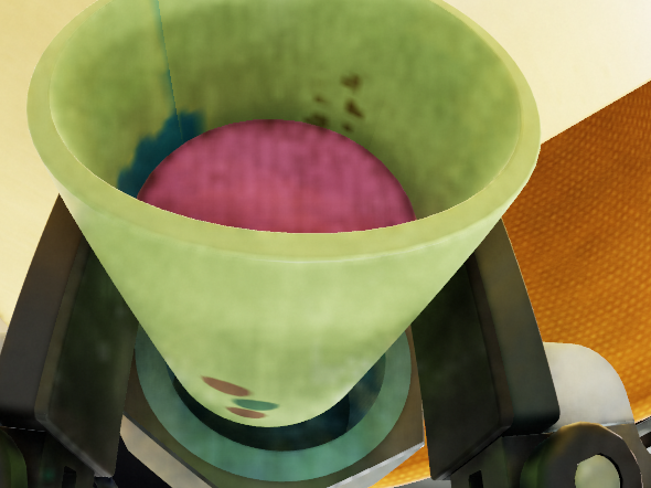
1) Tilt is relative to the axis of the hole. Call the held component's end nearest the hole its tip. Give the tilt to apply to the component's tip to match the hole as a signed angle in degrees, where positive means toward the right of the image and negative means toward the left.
-4°
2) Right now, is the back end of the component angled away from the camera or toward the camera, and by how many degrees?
Toward the camera, 7 degrees
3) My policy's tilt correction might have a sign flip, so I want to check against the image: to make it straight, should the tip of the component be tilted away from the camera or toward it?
The tip should be tilted toward the camera.
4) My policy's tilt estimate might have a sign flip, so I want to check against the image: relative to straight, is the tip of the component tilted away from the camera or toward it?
The tip is tilted away from the camera.
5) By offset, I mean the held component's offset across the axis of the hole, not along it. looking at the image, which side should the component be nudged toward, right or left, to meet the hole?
right
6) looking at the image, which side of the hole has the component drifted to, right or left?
left
